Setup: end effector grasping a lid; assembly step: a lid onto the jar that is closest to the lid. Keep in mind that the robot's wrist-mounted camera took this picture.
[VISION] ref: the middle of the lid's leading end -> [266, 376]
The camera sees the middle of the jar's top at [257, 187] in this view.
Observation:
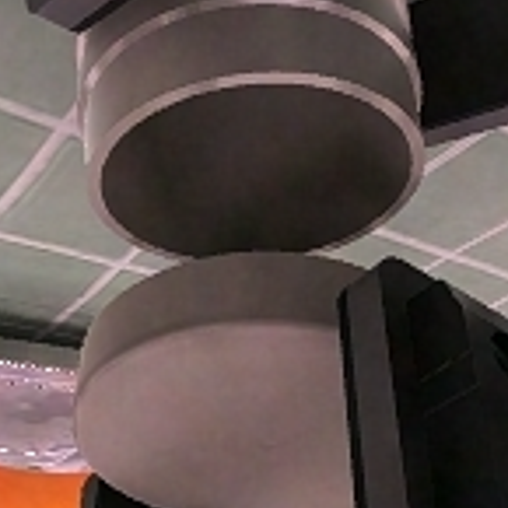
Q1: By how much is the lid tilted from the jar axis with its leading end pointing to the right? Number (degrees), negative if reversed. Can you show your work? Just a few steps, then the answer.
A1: Leading end at [266, 376]
10 mm back along its center line: [266, 435]
If it were straight, that would be at [273, 442]
The difference has a component of 5.8 px to the left
At about 7.19 px/mm, that's 5.8 / 7.19 = 0.8 mm
Its back end leans asin(0.8 / 10) = 5° that way, so its leading end points to the right
So: 5
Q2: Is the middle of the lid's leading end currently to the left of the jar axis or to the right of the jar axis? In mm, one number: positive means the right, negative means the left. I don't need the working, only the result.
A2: -1.3
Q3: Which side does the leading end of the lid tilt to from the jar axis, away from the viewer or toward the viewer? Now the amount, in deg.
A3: Away, 15 degrees
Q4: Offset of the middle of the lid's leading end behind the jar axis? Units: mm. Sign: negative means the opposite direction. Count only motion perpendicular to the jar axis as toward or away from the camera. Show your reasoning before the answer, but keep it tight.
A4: Leading end at [266, 376], jar at [257, 187]
Gap along the axis ≈ 21.5 mm
Pushed straight on, it lands at [254, 246]
Its miss has a component of 58.2 px away from the viewer
Scale that way ≈ 3.58 px/mm
Offset = 58.2 / 3.58 = 16.3 mm
So: 16.3
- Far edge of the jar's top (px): [264, 266]
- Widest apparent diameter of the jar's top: 341 px
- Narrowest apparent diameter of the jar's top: 190 px
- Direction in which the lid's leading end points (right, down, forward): [0.01, -0.80, 0.59]
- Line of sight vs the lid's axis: 55 degrees
